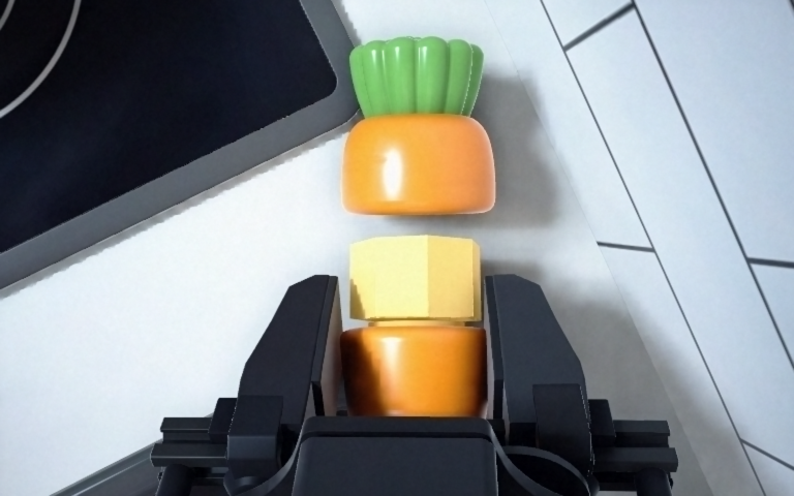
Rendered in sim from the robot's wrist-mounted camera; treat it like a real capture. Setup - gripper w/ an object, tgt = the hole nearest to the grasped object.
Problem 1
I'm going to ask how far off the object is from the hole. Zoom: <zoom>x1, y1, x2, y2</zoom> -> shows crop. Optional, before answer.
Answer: <zoom>230, 150, 570, 490</zoom>
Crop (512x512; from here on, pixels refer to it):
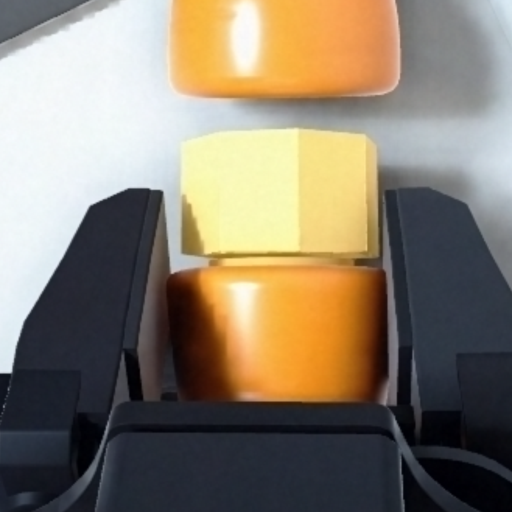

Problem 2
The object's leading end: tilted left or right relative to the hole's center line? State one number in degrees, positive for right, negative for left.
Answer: 0

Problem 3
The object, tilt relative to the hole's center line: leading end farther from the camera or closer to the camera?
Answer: Farther

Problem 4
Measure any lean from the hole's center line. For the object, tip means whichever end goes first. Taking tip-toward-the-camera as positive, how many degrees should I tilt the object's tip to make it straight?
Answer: 12 degrees
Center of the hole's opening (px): (284, 94)
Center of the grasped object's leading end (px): (280, 143)
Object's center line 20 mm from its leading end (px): (281, 269)
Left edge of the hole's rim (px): (186, 96)
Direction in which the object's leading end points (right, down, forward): [0.00, -0.99, 0.14]
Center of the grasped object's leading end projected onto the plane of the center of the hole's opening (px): (279, 95)
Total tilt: 12°
